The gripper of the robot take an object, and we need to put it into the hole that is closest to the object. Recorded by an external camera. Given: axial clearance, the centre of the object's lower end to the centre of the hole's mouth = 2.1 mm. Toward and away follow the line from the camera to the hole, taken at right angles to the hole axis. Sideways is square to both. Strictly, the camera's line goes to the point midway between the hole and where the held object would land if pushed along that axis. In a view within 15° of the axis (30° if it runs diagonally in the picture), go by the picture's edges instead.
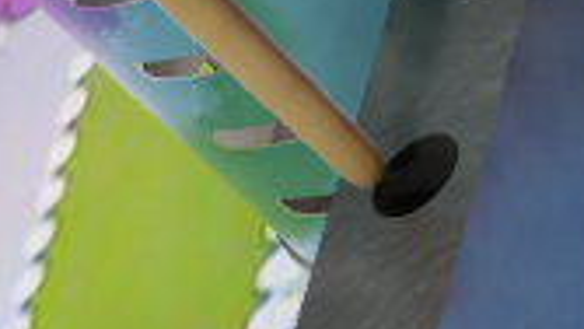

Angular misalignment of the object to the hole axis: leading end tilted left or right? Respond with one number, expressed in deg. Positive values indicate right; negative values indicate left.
1
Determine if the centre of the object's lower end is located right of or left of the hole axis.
Left
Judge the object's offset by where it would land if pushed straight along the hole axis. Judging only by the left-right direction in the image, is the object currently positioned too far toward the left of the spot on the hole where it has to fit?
Yes
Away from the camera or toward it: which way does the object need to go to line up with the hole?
toward
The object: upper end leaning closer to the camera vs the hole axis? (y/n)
No
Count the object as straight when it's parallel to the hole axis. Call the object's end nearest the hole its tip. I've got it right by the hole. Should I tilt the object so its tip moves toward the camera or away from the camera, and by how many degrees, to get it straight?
Tip away from the camera, 3°
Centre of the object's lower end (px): (376, 178)
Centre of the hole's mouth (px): (415, 175)
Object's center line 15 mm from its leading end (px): (280, 83)
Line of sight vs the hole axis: 58°
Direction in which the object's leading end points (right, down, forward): [0.66, 0.60, 0.44]
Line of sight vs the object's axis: 61°
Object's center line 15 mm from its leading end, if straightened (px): (285, 83)
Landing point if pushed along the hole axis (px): (388, 191)
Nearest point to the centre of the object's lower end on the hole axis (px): (402, 162)
